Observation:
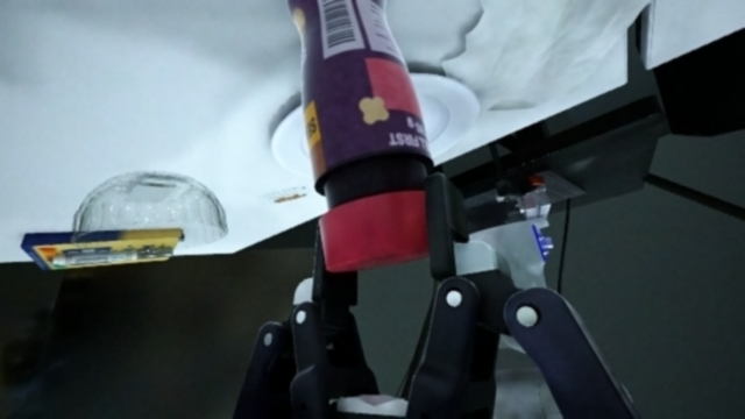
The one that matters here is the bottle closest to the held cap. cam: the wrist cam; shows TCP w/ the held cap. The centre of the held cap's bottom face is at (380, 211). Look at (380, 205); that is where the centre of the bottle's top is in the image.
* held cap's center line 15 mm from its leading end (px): (387, 248)
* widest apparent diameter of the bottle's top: 105 px
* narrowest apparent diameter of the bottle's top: 26 px
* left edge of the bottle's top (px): (329, 216)
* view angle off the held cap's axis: 77 degrees
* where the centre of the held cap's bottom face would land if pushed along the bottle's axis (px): (379, 206)

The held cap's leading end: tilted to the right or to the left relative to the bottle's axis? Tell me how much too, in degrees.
1 degree right

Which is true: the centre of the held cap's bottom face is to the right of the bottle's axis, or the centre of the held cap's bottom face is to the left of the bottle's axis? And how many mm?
0.4 mm left
